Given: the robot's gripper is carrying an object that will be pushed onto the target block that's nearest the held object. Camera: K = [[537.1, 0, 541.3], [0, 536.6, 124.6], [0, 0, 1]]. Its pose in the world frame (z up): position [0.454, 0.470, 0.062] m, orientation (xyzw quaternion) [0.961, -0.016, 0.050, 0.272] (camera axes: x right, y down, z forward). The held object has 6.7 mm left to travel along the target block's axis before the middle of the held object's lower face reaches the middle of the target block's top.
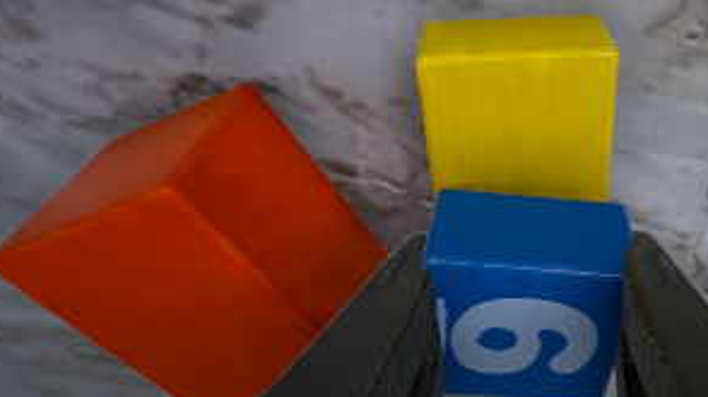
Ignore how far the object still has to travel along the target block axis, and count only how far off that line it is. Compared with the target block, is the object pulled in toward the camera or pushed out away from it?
Pushed out

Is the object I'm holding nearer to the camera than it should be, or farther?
It's farther than it should be.

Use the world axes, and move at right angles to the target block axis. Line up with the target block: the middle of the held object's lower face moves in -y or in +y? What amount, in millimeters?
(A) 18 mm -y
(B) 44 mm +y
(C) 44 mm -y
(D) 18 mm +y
D

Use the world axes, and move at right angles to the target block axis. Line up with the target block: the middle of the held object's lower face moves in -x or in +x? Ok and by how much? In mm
1 mm +x

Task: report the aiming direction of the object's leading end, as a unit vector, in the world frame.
[0.08, 0.00, -1.00]

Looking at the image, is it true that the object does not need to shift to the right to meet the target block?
No

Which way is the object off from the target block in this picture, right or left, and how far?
Left, 2 mm

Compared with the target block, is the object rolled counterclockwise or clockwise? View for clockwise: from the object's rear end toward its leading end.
Clockwise

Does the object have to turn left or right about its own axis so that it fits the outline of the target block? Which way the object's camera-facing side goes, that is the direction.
Left

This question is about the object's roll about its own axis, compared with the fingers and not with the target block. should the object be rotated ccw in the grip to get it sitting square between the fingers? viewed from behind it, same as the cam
yes

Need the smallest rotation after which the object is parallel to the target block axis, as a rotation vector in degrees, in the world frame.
[0, 5, 0]

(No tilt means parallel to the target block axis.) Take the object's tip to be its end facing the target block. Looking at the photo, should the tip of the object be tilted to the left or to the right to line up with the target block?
To the left.

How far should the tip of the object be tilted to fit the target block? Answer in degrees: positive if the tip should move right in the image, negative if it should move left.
-5°
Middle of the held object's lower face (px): (523, 260)
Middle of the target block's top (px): (521, 140)
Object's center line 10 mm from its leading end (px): (522, 311)
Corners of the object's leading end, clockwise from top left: (437, 183), (627, 199), (593, 323), (432, 313)
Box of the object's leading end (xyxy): [432, 183, 627, 323]
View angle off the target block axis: 33°
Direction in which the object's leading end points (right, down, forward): [-0.03, -0.52, 0.85]
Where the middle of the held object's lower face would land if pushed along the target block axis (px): (520, 231)
